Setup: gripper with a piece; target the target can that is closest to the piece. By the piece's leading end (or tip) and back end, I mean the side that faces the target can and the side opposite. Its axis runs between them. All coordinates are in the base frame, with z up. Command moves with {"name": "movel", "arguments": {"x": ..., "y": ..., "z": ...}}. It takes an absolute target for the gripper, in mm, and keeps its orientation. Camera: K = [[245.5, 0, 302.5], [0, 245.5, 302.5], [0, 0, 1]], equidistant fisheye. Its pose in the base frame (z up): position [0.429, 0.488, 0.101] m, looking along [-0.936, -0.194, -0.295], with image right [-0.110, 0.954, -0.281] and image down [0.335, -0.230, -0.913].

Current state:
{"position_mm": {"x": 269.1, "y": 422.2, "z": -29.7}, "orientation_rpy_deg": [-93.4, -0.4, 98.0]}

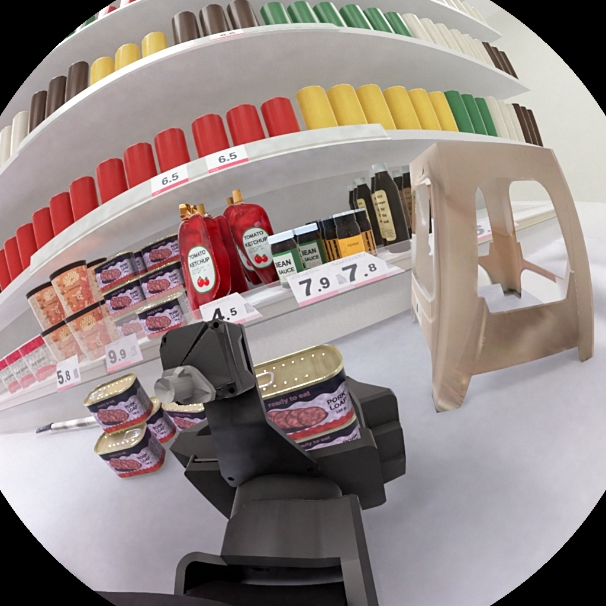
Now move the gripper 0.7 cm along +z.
{"name": "movel", "arguments": {"x": 269.1, "y": 422.2, "z": -22.7}}
